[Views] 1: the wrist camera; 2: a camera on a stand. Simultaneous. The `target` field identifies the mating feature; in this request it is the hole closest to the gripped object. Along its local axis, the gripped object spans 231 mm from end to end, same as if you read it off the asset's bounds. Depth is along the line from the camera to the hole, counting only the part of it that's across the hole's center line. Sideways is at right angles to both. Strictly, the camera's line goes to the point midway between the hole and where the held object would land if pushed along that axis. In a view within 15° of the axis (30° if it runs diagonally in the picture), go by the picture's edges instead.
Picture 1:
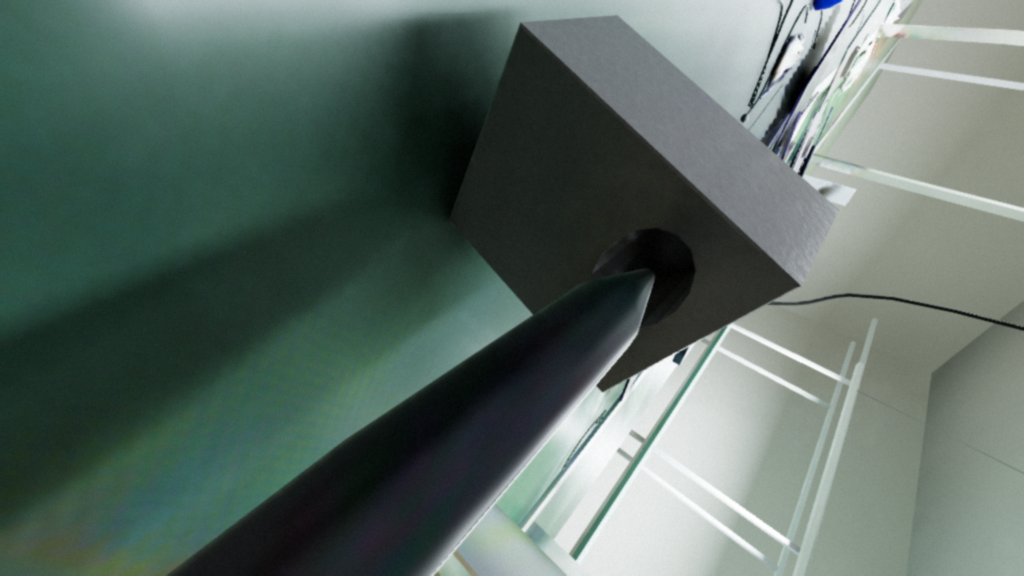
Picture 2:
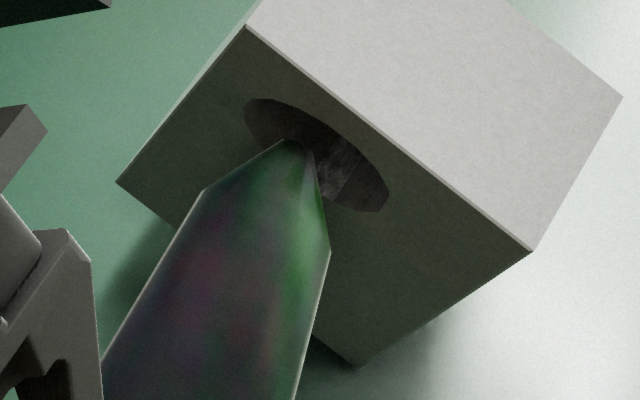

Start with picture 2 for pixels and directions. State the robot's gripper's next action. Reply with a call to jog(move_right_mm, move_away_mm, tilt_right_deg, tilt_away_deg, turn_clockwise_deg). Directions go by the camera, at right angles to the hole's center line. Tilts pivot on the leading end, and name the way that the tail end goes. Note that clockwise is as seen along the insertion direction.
jog(4.5, 0.9, -11, -2, 0)
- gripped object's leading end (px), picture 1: [644, 278]
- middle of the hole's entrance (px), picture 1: [636, 282]
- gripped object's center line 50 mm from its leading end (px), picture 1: [510, 397]
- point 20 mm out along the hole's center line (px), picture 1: [599, 317]
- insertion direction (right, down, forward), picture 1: [0.66, -0.45, 0.59]
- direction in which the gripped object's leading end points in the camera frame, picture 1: [0.73, -0.53, 0.43]
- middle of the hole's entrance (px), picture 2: [316, 156]
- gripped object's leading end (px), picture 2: [297, 148]
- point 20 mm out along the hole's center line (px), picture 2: [271, 220]
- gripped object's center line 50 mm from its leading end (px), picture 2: [217, 340]
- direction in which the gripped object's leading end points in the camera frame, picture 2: [0.33, -0.81, 0.48]
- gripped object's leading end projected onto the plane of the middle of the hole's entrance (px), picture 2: [300, 142]
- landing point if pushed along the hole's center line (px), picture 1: [647, 275]
